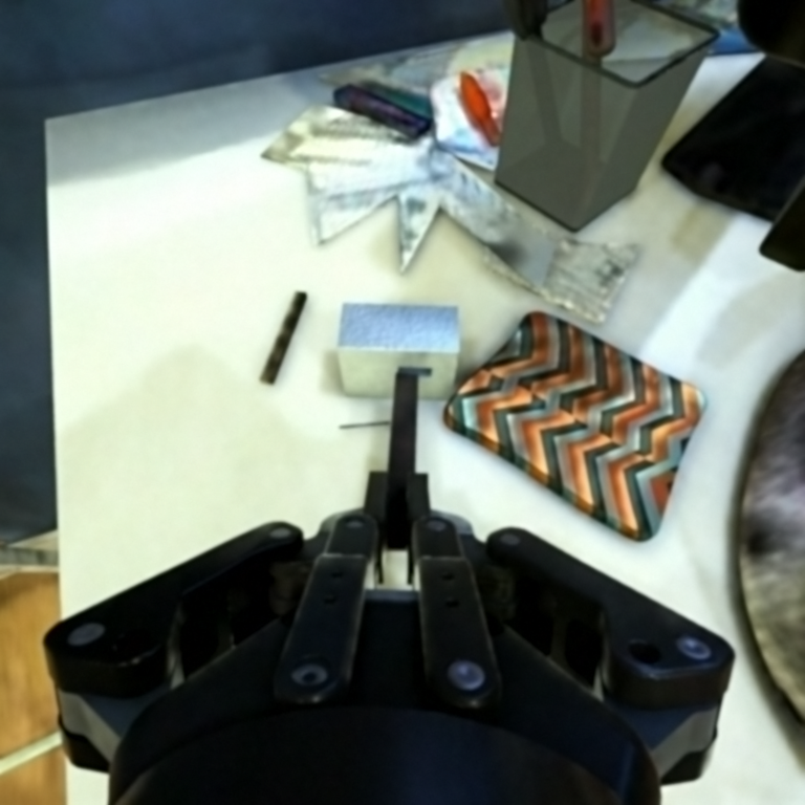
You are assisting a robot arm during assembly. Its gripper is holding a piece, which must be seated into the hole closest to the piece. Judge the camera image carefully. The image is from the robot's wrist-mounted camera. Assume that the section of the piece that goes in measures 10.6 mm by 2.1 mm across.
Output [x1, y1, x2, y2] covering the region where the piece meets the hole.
[340, 330, 470, 460]
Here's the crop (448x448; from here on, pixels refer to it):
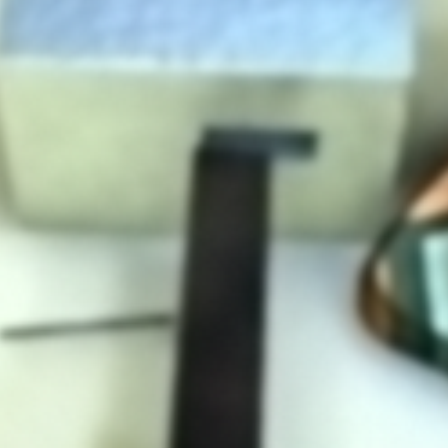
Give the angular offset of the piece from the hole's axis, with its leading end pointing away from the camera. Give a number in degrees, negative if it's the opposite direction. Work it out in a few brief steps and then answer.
Leading end at (231, 153)
30 mm back along its center line: (223, 330)
If it were straight, that would be at (223, 356)
The difference has a component of 21.5 px nearer to the camera
At about 3.82 px/mm, that's 21.5 / 3.82 = 5.6 mm
Its rear end leans asin(5.6 / 30) = 11° that way, so its leading end points further from the camera
=> 11
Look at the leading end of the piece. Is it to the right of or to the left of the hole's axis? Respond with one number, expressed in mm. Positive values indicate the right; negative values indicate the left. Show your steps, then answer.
Leading end at (231, 153), hole at (259, 144)
Gap along the axis ≈ 4.9 mm
Pushed straight in, it lands at (233, 122)
Its miss has a component of 27.1 px to the left
Scale that way ≈ 7.47 px/mm
Offset = 27.1 / 7.47 = 3.6 mm
=> -3.6
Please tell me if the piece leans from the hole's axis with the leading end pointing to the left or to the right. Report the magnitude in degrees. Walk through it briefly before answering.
Leading end at (231, 153)
30 mm back along its center line: (223, 330)
If it were straight, that would be at (223, 356)
The difference has a component of 0.1 px to the right
At about 8.22 px/mm, that's 0.1 / 8.22 = 0.0 mm
Its rear end leans asin(0.0 / 30) = 0° that way
=> 0°
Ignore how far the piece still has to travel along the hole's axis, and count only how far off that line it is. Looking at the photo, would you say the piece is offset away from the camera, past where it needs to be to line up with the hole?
No
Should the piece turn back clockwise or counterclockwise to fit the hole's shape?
counterclockwise
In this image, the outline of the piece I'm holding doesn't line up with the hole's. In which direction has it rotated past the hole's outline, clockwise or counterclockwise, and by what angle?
Clockwise, 11°.
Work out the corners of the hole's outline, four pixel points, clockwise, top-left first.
(199, 126), (320, 130), (317, 162), (199, 157)
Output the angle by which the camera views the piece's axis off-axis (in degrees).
46°
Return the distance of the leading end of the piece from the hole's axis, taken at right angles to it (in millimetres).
6.2 mm
